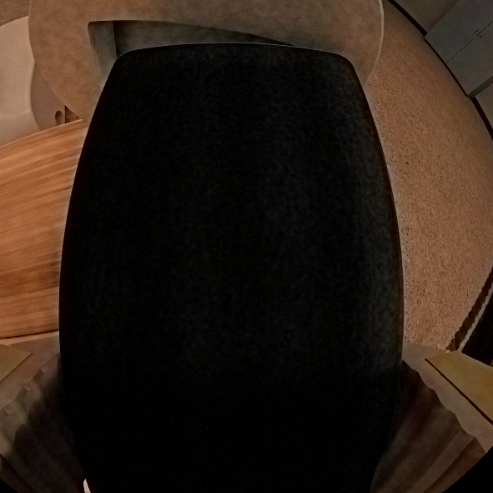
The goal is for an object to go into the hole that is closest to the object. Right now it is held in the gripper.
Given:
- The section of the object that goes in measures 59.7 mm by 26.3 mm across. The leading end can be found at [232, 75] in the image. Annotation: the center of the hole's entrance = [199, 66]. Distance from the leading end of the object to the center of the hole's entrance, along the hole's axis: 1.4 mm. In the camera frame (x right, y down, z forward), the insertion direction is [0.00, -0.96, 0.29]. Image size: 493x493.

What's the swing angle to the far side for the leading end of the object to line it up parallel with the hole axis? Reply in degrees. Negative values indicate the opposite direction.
1
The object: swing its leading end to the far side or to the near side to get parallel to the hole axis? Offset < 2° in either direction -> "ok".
ok
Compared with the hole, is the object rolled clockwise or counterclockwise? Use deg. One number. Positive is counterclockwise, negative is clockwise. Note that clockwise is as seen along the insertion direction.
14
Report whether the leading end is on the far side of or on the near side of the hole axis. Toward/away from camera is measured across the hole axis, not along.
Far side
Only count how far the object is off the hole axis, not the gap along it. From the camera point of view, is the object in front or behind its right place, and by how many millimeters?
Behind, 1.9 mm
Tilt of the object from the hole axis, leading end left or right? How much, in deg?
Right, 1°
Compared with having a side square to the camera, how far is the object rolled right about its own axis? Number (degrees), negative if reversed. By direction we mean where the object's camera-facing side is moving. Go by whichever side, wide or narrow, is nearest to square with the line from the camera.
-1
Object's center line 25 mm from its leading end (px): [231, 149]
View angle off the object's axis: 42°
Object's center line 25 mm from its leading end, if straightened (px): [233, 149]
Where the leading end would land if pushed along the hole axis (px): [232, 72]
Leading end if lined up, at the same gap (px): [199, 69]
